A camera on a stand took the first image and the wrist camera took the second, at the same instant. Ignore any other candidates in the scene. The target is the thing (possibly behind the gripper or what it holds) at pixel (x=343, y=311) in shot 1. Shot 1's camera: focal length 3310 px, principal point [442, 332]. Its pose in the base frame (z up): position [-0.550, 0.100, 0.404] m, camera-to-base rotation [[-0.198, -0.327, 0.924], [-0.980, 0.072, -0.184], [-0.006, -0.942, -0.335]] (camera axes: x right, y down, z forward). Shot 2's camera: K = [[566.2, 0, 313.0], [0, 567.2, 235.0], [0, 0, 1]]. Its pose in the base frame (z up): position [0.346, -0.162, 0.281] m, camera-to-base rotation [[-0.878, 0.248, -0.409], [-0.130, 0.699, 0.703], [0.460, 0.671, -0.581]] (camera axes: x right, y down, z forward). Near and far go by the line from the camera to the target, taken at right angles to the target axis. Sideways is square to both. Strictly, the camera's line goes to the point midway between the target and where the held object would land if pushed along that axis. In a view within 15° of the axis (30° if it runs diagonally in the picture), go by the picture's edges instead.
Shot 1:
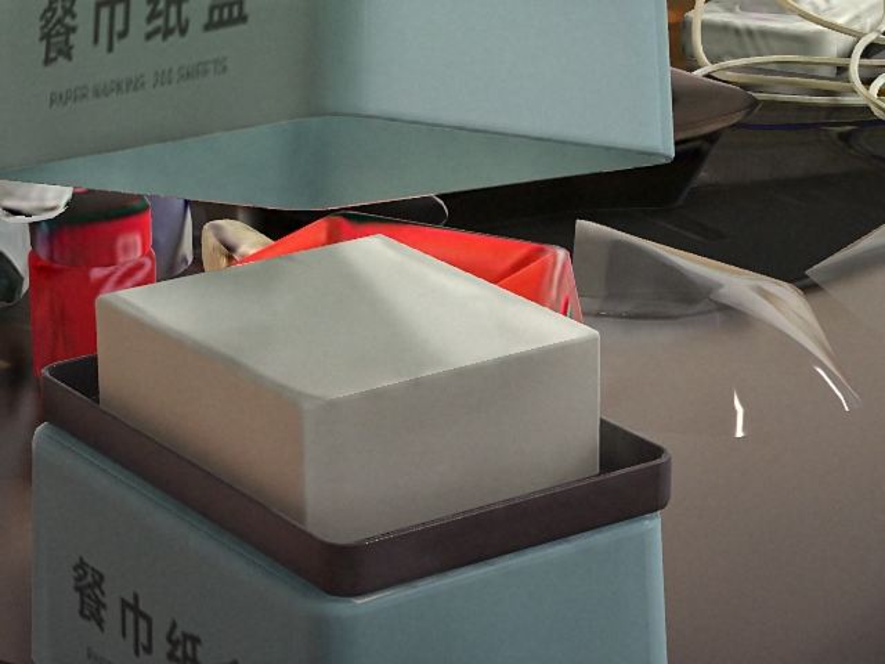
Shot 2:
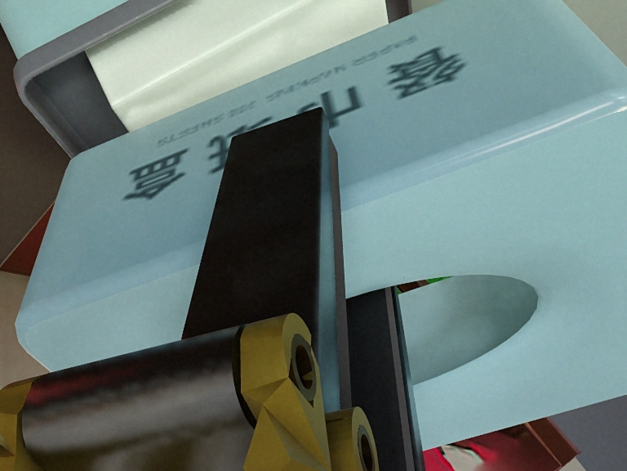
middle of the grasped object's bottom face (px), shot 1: [317, 168]
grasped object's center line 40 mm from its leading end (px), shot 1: [320, 13]
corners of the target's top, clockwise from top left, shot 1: [92, 294], [381, 231], [603, 330], [299, 405]
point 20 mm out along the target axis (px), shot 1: [342, 238]
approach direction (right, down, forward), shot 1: [0.01, 0.94, 0.34]
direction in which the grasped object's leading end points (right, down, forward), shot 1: [-0.02, 1.00, -0.08]
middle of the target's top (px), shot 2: [287, 128]
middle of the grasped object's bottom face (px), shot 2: [340, 205]
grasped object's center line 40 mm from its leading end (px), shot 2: [356, 283]
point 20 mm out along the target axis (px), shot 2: [310, 159]
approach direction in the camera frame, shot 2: [-0.46, -0.67, 0.58]
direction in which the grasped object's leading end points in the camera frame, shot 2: [-0.08, -0.64, 0.76]
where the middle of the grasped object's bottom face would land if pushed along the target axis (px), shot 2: [291, 141]
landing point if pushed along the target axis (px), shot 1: [320, 317]
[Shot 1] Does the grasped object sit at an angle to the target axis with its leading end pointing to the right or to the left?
left
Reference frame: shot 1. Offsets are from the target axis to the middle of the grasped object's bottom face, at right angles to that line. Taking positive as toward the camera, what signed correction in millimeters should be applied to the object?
-3.9 mm
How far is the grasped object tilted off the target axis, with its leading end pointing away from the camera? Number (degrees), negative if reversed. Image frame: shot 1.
-24
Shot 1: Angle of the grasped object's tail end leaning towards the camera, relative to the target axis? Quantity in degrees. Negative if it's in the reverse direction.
-24
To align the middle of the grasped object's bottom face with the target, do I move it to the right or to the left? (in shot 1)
right
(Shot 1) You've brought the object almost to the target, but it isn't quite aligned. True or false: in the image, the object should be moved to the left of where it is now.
False
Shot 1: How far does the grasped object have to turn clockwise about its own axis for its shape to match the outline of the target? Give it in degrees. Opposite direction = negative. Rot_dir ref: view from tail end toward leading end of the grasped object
4
